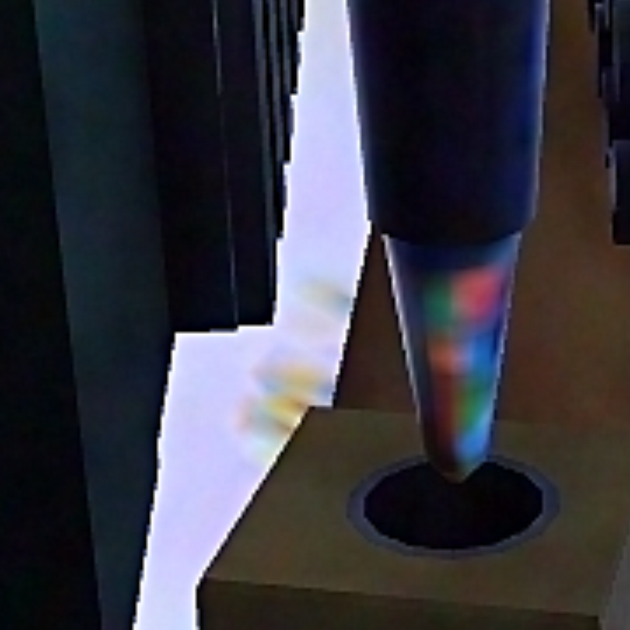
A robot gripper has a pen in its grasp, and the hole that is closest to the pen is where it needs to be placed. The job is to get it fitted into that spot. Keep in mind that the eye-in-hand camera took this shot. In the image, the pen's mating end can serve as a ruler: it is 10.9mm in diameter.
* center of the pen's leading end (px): (456, 478)
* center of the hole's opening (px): (453, 502)
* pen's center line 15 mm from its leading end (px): (452, 260)
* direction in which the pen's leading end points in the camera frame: [0.01, 0.97, 0.24]
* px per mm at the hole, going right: 15.7
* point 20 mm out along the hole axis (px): (446, 204)
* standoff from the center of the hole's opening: 3 mm
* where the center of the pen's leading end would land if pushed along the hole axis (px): (457, 516)
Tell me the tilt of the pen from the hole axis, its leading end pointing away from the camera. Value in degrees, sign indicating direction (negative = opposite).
4
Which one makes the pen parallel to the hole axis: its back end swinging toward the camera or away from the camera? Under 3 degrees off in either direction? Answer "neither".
away
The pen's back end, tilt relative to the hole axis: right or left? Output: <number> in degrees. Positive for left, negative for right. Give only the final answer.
0
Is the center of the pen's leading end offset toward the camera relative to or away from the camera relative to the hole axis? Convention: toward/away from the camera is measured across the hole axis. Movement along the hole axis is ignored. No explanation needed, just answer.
toward
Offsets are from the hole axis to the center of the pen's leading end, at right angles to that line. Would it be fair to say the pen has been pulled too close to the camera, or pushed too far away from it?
pulled
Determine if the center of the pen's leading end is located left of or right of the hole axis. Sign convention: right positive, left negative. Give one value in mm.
0
